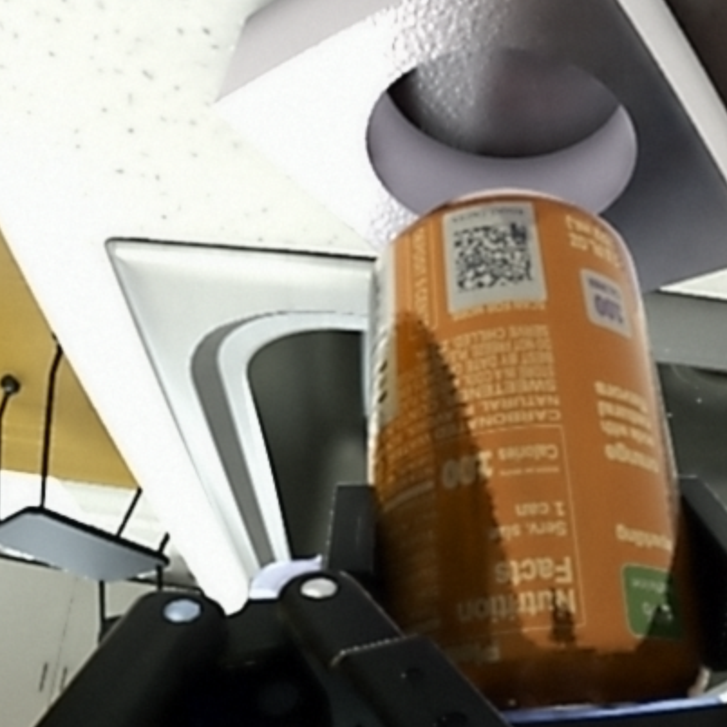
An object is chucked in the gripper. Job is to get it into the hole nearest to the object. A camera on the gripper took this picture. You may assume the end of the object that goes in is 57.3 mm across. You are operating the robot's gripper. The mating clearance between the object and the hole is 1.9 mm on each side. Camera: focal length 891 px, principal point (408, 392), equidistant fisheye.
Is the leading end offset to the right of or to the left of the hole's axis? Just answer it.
Right

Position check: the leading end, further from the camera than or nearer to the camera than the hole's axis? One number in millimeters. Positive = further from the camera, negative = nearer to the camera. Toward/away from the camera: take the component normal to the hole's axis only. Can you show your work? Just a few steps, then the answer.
Leading end at (498, 260), hole at (499, 153)
Gap along the axis ≈ 21.5 mm
Pushed straight in, it lands at (502, 188)
Its miss has a component of 35.4 px further from the camera
Scale that way ≈ 2.99 px/mm
Offset = 35.4 / 2.99 = 11.8 mm
=> 11.8

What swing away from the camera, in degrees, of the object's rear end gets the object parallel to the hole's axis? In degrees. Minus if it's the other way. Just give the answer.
2

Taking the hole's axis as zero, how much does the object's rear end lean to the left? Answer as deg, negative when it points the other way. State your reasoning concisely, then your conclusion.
Leading end at (498, 260)
50 mm back along its center line: (520, 464)
If it were straight, that would be at (484, 469)
The difference has a component of 35.4 px to the right
At about 5.26 px/mm, that's 35.4 / 5.26 = 6.7 mm
Its rear end leans asin(6.7 / 50) = 8° that way, so its leading end points to the left
=> -8

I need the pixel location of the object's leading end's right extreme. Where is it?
(603, 257)

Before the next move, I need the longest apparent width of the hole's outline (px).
272

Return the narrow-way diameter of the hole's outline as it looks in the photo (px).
190

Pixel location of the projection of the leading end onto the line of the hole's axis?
(495, 225)

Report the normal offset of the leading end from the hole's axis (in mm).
11.9
